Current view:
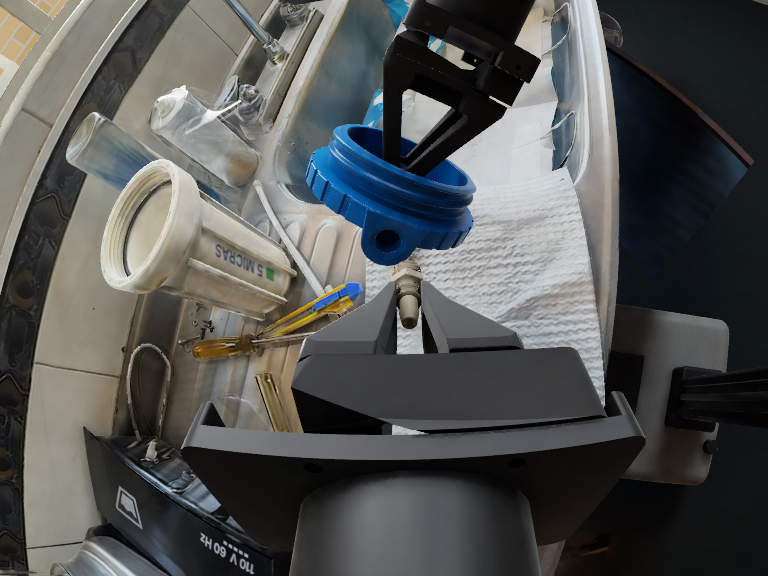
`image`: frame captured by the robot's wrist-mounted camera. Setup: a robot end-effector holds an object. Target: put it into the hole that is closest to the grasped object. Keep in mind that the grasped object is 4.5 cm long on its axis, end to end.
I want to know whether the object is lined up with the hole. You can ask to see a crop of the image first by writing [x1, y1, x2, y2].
[310, 160, 500, 350]
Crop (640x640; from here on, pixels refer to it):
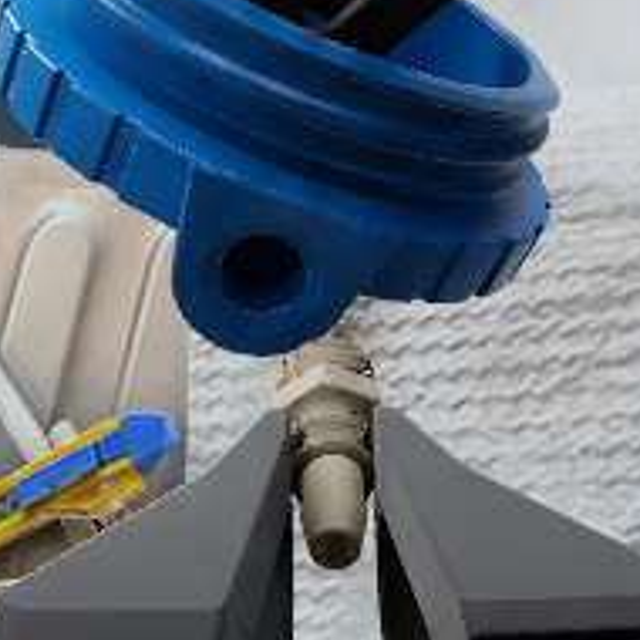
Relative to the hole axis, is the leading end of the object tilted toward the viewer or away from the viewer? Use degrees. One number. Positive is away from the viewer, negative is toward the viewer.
7.5
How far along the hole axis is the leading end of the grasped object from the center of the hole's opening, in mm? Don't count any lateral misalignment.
17.8 mm
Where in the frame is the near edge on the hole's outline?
(258,230)
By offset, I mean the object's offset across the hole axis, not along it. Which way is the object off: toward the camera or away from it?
Away from the camera, 6.6 mm.
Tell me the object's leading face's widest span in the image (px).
93 px
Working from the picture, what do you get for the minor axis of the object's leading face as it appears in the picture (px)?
83 px
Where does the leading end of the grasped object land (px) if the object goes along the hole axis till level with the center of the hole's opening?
(322,315)
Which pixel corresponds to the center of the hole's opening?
(262,281)
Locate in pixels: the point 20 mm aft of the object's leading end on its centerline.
(331,445)
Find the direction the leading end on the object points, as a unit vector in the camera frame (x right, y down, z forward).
[0.03, -0.47, 0.88]
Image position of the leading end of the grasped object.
(327,378)
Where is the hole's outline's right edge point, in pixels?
(319,277)
